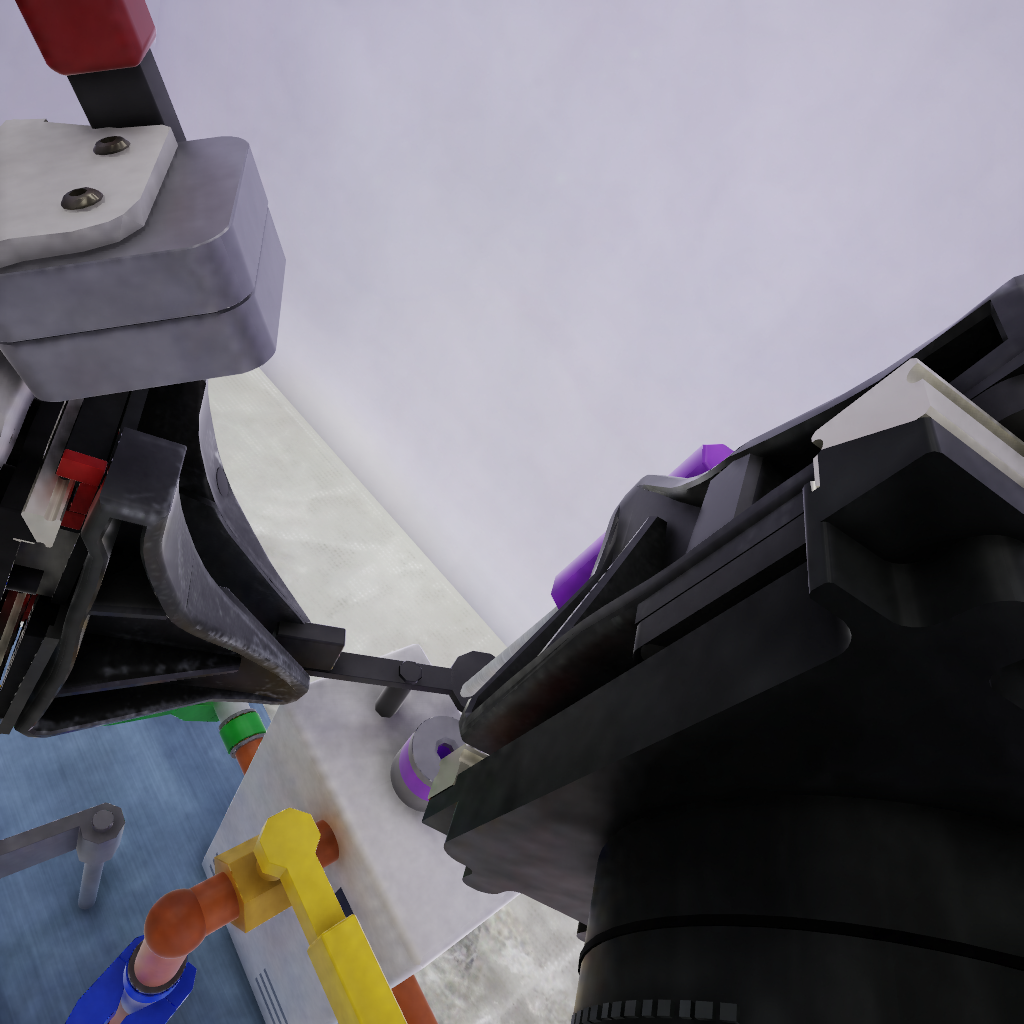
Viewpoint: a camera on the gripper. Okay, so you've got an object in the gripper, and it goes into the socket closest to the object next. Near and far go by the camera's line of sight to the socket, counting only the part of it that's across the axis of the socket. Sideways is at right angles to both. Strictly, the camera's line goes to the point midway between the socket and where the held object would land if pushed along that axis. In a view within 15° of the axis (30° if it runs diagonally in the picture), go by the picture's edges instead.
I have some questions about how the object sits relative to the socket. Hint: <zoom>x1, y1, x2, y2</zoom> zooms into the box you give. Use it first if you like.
<zoom>370, 640, 520, 790</zoom>
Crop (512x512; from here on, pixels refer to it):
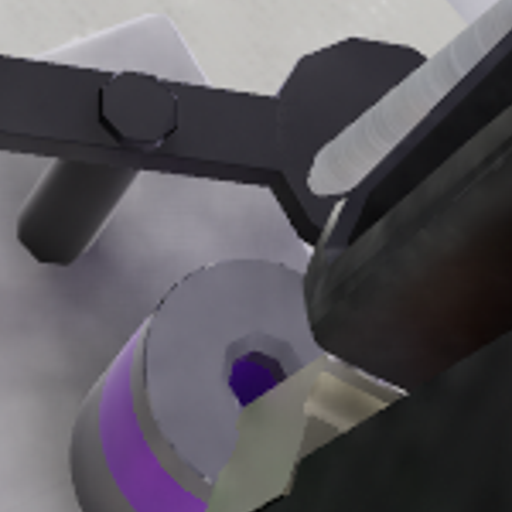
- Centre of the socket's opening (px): x=264, y=376
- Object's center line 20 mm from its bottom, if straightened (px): x=398, y=87
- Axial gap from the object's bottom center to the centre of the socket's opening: 27.3 mm
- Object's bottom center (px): x=318, y=184
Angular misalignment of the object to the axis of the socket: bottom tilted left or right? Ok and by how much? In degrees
6.5 deg left
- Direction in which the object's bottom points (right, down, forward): [-0.51, 0.55, 0.66]
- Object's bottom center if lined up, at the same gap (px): x=366, y=262
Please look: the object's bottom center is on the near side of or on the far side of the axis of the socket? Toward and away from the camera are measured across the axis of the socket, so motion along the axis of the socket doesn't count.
Far side
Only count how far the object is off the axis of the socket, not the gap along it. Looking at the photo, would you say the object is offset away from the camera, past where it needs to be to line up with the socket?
Yes
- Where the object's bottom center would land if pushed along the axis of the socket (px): x=221, y=301
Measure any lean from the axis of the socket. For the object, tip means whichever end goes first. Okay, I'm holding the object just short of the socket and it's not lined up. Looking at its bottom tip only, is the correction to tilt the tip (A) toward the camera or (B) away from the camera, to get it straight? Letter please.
A
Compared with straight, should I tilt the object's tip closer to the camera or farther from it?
Closer to the camera.
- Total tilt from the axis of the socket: 6.7 deg
